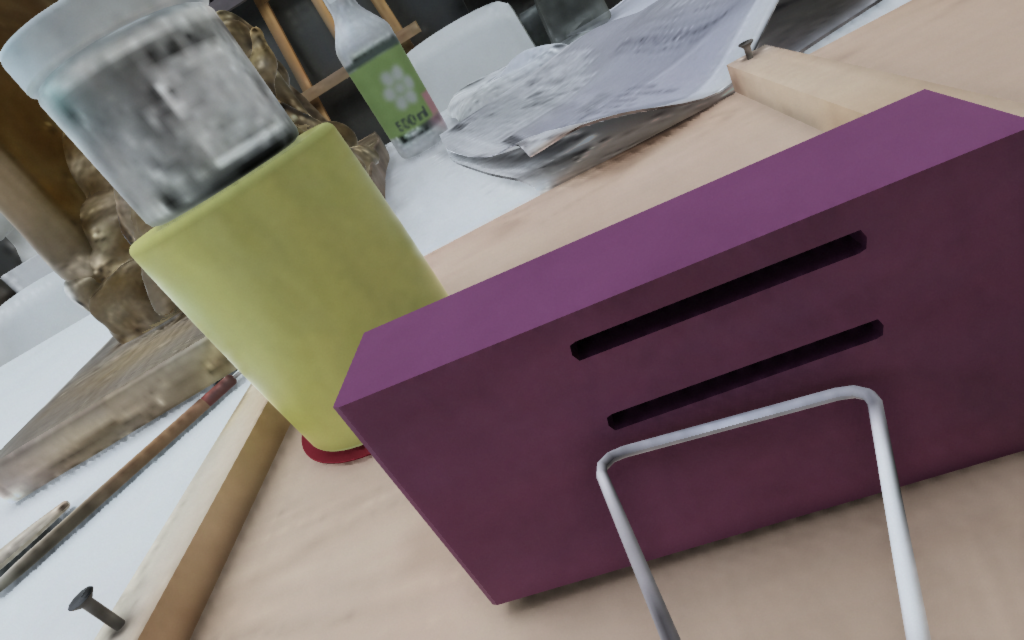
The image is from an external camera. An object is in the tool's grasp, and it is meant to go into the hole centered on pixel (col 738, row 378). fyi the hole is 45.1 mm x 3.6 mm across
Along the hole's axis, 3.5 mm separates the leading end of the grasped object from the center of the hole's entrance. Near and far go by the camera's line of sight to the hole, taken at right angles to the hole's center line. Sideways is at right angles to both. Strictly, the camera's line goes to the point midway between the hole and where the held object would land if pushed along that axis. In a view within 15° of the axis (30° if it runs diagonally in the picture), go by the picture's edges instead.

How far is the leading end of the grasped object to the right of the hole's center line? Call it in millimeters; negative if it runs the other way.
-5.1
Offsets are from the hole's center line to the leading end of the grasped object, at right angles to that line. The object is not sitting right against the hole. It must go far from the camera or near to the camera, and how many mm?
Near to the camera, by 4.0 mm.
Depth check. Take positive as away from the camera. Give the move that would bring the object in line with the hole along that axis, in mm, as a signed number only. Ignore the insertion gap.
-4.0
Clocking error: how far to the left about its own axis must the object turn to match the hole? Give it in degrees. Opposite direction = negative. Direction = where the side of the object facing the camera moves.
+3
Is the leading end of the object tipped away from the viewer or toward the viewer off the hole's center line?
Away
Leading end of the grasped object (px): (723, 421)
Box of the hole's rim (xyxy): [604, 317, 885, 431]
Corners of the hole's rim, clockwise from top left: (604, 416), (882, 317), (885, 335), (611, 431)
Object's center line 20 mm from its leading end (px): (756, 497)
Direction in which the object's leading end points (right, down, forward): [0.12, -0.34, 0.93]
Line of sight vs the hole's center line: 41 degrees
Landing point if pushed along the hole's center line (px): (717, 407)
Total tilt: 12 degrees
